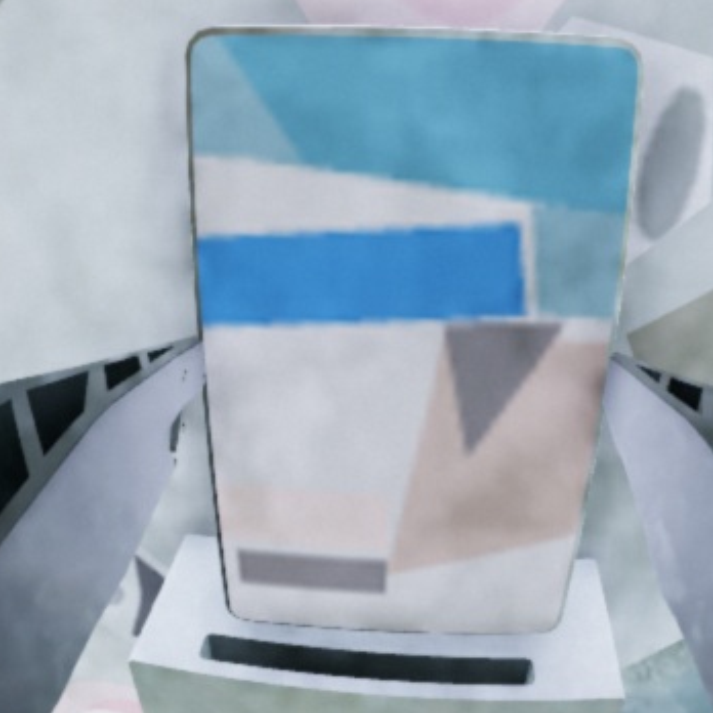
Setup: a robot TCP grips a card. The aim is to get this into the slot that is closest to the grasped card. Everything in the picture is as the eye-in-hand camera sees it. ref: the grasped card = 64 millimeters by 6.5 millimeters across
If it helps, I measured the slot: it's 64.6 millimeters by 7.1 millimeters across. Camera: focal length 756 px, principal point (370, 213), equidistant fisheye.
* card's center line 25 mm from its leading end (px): (397, 526)
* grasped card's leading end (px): (393, 623)

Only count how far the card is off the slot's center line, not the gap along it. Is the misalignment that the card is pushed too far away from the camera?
Yes
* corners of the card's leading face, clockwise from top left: (237, 599), (550, 613), (554, 636), (230, 622)
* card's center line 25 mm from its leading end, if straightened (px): (398, 528)
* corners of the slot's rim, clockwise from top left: (206, 632), (532, 658), (535, 685), (197, 657)
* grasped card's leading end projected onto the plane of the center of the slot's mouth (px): (391, 643)
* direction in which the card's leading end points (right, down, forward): [-0.02, 0.96, 0.27]
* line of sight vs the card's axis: 43 deg
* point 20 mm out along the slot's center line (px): (367, 595)
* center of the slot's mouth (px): (365, 665)
